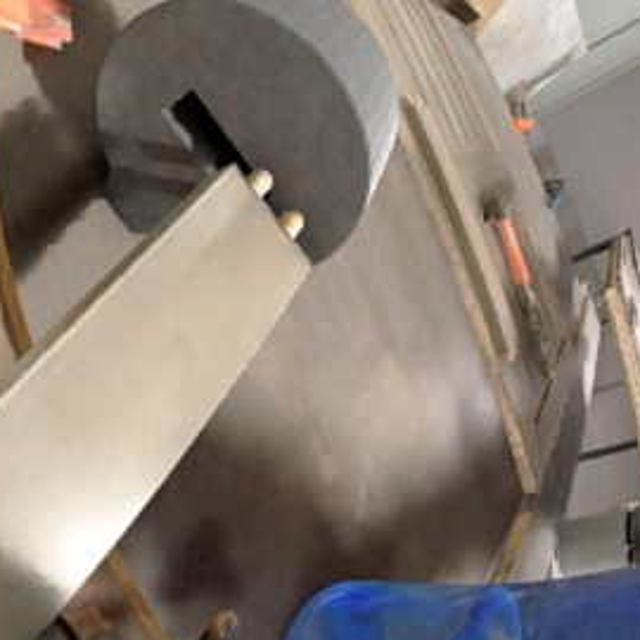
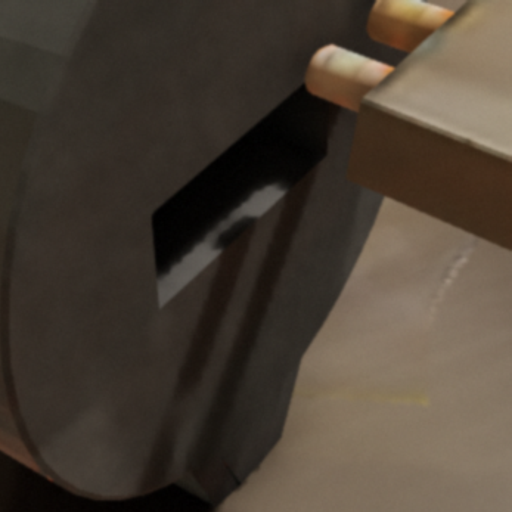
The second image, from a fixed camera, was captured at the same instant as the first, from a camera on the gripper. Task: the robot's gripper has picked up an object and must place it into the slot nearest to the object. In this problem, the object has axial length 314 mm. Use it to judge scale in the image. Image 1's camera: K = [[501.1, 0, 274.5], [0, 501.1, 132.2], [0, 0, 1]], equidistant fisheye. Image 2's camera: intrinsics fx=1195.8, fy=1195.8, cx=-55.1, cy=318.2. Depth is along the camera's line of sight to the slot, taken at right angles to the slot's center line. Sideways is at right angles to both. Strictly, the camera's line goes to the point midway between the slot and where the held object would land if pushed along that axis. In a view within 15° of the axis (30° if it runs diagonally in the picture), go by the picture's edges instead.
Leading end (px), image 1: (279, 197)
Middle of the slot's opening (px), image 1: (215, 153)
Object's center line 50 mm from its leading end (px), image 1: (203, 290)
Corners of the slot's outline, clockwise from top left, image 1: (161, 112), (192, 87), (272, 196), (237, 213)
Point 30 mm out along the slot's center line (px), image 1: (172, 193)
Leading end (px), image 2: (347, 39)
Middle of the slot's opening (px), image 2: (246, 182)
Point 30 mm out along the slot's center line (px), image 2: (414, 241)
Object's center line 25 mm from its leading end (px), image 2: (489, 92)
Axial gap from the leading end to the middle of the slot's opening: 2.4 mm
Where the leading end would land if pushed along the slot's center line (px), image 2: (334, 36)
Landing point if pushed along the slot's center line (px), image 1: (281, 194)
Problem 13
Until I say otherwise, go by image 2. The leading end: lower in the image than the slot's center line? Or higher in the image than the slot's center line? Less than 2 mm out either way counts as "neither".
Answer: Higher
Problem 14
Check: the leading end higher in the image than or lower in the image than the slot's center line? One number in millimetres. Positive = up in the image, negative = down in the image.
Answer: 27.0
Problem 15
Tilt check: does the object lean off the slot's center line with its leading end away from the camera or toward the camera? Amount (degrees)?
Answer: Toward, 5°
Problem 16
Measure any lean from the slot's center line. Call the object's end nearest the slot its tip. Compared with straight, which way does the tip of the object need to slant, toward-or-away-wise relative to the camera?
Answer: Away from the camera
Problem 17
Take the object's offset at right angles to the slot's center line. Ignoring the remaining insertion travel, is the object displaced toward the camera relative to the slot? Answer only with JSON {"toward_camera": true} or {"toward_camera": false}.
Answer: {"toward_camera": false}
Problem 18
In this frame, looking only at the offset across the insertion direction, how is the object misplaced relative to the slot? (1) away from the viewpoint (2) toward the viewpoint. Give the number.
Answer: 1
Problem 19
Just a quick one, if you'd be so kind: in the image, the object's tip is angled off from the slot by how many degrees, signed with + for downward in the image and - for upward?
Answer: -5°
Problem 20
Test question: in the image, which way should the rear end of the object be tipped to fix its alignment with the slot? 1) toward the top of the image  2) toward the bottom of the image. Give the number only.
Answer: 1
